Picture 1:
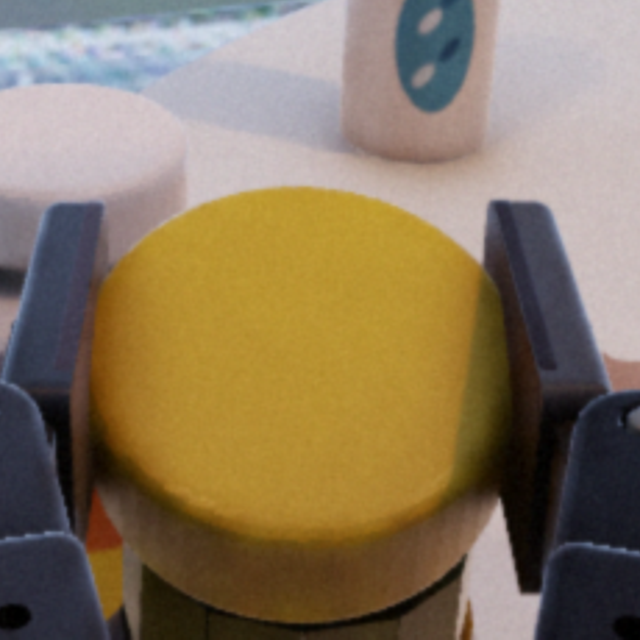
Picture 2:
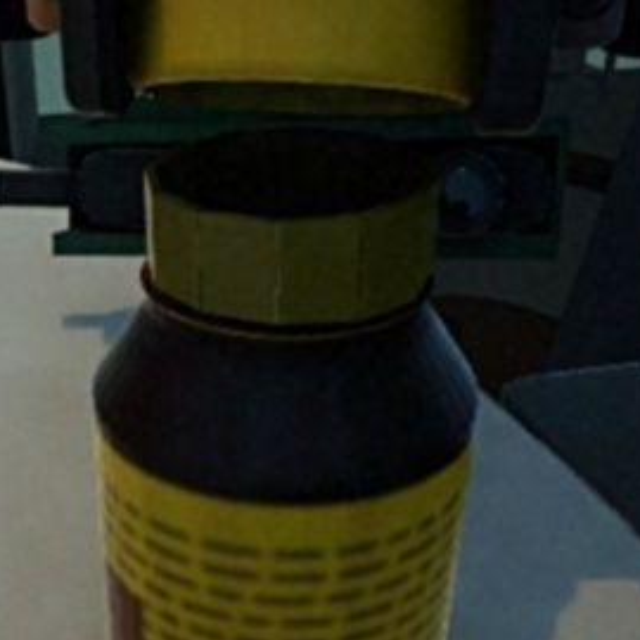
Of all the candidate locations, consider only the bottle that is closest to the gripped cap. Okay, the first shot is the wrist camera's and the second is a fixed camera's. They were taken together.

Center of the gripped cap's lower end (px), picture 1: (296, 440)
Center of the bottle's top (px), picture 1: (299, 508)
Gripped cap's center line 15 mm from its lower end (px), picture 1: (300, 350)
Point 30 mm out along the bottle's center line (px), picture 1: (312, 255)
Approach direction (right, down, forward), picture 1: [-0.02, 0.90, 0.44]
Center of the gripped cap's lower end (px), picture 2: (298, 101)
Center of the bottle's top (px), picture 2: (290, 168)
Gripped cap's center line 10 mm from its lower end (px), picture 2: (304, 12)
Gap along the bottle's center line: 8 mm
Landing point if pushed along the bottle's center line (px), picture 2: (295, 169)
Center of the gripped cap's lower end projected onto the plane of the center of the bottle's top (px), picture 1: (293, 506)
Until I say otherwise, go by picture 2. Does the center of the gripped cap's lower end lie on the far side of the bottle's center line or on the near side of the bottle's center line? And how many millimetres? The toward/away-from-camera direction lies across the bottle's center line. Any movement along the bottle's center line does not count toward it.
0 mm
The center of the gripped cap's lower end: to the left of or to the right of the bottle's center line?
Right
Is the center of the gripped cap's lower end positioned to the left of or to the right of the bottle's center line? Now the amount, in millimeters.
Right, 1 mm
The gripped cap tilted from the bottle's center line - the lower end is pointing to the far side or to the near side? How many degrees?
Near side, 20°
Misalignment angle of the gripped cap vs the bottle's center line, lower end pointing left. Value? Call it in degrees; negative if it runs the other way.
2
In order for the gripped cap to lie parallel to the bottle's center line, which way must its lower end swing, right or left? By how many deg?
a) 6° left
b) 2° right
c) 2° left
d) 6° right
b
